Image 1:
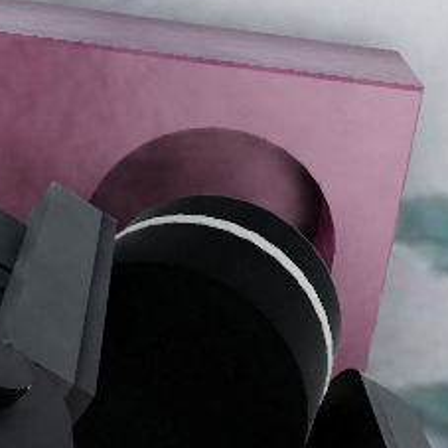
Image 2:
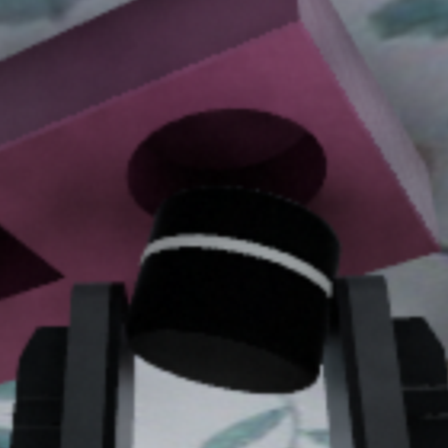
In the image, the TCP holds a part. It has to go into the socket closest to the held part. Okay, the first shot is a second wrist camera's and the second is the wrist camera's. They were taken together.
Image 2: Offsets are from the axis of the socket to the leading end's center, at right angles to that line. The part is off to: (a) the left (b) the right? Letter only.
b
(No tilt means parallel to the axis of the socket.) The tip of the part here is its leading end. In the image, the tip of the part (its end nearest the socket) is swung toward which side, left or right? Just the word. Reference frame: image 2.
right
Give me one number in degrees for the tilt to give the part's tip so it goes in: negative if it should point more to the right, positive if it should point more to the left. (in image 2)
+15.9°
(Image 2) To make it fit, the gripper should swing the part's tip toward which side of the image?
Left
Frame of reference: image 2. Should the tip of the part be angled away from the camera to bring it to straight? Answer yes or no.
yes
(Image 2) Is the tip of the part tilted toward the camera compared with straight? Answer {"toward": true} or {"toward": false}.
{"toward": true}
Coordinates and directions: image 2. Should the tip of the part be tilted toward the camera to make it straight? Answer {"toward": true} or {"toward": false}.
{"toward": false}
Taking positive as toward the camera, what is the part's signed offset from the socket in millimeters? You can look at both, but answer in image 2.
-2.2 mm
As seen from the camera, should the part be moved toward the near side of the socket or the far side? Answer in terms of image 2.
near
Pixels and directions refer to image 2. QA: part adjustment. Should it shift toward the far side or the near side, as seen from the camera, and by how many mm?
Near side, 2.2 mm
